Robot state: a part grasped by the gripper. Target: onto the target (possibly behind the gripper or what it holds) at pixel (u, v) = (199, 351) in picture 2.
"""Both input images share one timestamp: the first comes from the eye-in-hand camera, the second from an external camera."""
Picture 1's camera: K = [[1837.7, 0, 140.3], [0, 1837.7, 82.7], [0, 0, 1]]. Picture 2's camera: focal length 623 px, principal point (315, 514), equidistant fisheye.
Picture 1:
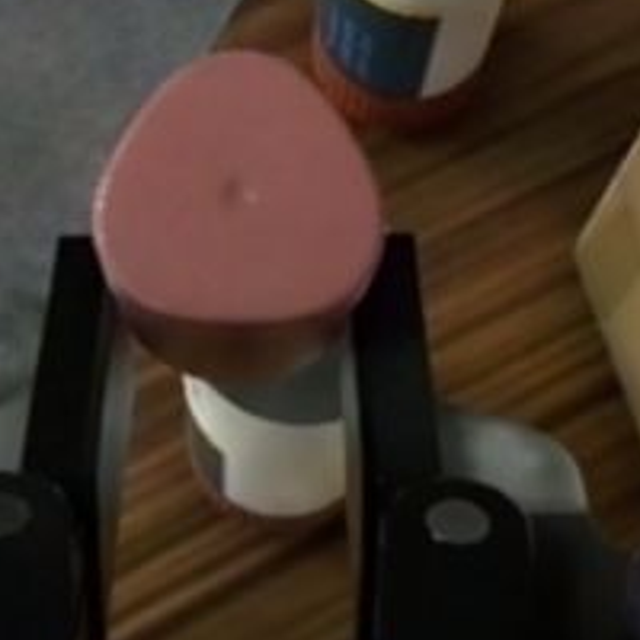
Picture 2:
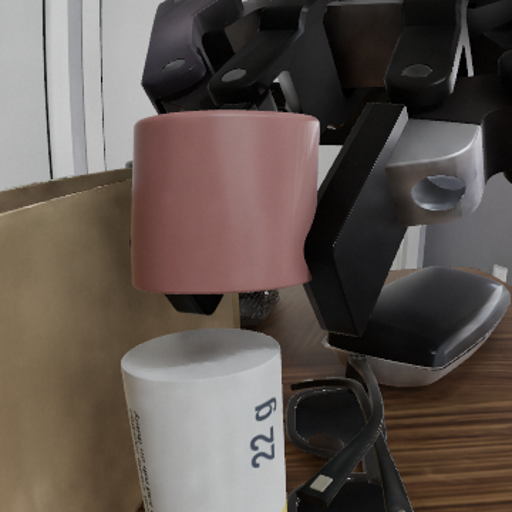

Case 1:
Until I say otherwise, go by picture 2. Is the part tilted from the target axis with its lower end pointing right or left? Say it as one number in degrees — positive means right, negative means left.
-2
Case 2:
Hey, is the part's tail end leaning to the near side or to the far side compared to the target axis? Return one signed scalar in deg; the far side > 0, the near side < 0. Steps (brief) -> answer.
If it were straight, the part would be seen about 78° from end-on
It's seen about 81° from end-on
Its tail end leans 81 - 78 = 3° to the far side, so its lower end points to the near side
Answer: 3
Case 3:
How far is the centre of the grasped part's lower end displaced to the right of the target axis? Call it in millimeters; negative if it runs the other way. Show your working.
Lower end at (223, 278), target at (199, 351)
Gap along the axis ≈ 13.3 mm
Pushed straight on, it lands at (229, 359)
Its miss has a component of 28.4 px right
Scale that way ≈ 6.13 px/mm
Offset = 28.4 / 6.13 = 4.6 mm
Answer: 4.6
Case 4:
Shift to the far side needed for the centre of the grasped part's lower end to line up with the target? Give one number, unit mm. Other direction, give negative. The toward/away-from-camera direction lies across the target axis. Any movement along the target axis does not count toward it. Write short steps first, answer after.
Picture 2: lower end at (223, 278), target at (199, 351)
Picture 1: lower end at (236, 253), target at (299, 305)
Let g be the gap along the axis, d the offset away from picture 2's camera, and s the offset to the right in picture 2
s ≈ 4.6 mm
In picture 2 it looks 10.8 mm out along the axis: 0.95 g + 0.31 d - 0.01 s = 10.8
In picture 1 it looks 4.3 mm out along the axis: 0.26 g - 0.69 d - 0.68 s = 4.3
Solving: g = 13.3 mm, d = -5.8 mm
Answer: 5.8
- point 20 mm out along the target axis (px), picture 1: (307, 254)
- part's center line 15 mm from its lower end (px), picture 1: (238, 217)
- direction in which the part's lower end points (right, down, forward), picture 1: [0.04, 0.31, 0.95]
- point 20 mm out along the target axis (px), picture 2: (190, 233)
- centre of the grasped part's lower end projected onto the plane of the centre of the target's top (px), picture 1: (235, 287)
